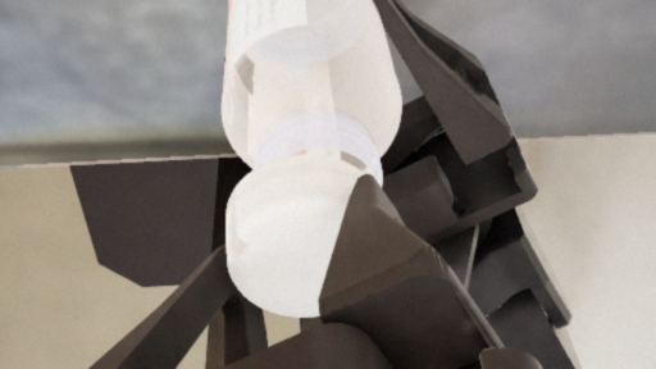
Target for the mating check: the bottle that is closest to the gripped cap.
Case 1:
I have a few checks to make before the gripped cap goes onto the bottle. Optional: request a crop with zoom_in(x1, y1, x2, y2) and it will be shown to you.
zoom_in(170, 10, 460, 300)
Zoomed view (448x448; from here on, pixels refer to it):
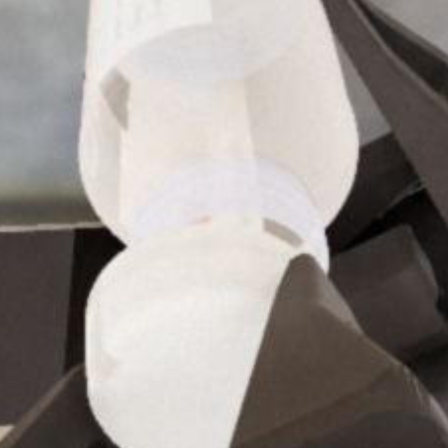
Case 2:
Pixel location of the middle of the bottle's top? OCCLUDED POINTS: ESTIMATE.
(230, 286)
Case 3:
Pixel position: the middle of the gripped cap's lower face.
(208, 315)
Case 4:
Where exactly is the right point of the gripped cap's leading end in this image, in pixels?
(328, 306)
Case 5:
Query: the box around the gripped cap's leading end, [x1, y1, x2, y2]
[86, 218, 327, 400]
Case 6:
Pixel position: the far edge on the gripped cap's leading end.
(215, 400)
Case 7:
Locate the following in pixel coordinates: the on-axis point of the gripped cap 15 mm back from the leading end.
(211, 375)
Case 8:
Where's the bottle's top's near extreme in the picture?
(225, 208)
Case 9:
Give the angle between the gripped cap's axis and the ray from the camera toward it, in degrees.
41.0
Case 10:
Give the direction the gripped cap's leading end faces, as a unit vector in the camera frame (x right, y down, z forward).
[-0.06, -0.62, 0.78]
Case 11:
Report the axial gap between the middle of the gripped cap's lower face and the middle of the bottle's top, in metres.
0.0073
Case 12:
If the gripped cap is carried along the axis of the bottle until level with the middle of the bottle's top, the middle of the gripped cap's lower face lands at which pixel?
(206, 288)
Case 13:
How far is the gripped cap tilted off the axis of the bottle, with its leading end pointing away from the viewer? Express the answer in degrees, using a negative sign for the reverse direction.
0.6
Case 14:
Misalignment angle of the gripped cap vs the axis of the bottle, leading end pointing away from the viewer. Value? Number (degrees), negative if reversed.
0.6
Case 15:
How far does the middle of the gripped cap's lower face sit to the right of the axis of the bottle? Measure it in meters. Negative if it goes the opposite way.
-0.0044
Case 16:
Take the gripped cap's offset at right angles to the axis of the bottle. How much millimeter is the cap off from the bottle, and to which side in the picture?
4.4 mm to the left
